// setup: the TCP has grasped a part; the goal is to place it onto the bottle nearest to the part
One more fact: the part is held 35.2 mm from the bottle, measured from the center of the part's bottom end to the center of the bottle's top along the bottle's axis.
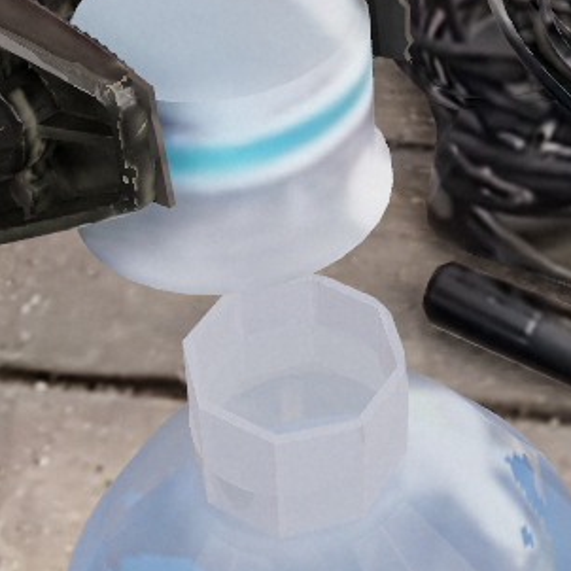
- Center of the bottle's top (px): (293, 354)
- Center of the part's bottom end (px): (232, 187)
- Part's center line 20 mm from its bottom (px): (213, 34)
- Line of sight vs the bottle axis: 40 deg
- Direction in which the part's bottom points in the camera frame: [0.07, 0.71, 0.70]
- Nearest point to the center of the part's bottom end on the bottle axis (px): (286, 148)
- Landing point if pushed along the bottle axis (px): (245, 392)

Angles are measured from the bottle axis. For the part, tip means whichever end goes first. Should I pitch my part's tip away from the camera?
Yes.

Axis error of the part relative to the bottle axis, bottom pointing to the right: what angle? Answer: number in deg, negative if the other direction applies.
3

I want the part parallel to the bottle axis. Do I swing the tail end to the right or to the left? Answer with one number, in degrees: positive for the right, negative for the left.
3

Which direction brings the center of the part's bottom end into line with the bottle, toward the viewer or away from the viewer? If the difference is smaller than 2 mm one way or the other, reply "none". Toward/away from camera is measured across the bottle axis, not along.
Away
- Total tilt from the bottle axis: 6 deg
